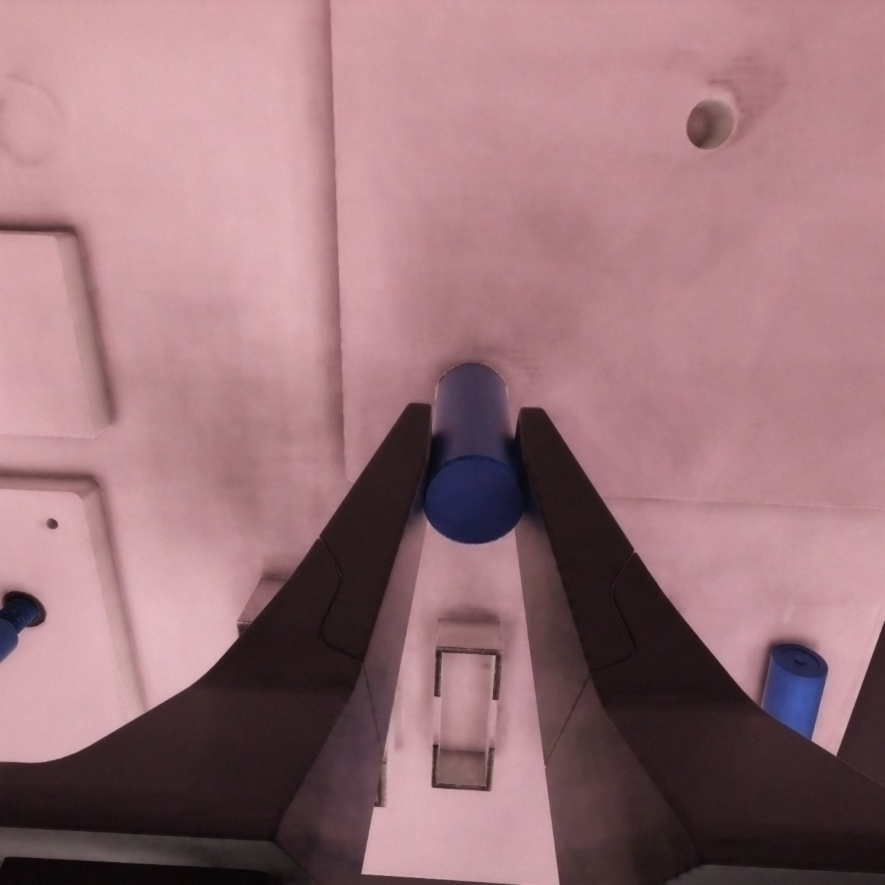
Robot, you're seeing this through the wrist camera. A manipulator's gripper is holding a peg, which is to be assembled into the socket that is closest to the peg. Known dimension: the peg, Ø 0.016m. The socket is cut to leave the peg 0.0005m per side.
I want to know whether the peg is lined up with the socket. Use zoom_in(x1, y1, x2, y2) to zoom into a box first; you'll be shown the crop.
zoom_in(310, 310, 550, 550)
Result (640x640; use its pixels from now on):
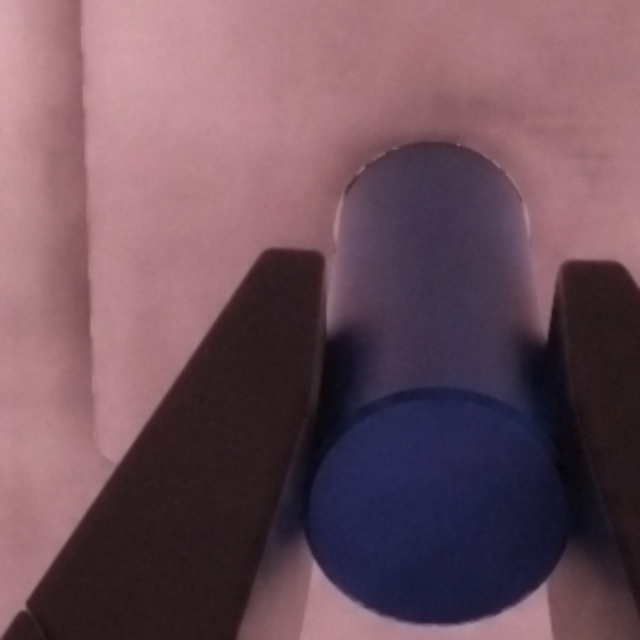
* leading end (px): (432, 229)
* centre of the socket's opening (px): (431, 238)
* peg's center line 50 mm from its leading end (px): (437, 514)
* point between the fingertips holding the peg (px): (417, 305)
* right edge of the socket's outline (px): (530, 239)
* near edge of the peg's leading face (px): (433, 139)
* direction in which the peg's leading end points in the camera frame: [0.04, -0.40, 0.92]
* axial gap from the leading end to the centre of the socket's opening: 3.3 mm
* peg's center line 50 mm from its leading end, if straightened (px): (429, 492)

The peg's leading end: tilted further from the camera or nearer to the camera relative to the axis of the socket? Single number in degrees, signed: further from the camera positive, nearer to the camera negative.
-2

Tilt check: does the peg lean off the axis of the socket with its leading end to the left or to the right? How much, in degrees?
left, 1 deg

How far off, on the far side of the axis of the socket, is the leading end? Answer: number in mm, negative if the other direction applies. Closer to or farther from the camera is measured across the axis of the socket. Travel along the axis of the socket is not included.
-1.8

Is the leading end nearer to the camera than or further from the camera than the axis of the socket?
nearer
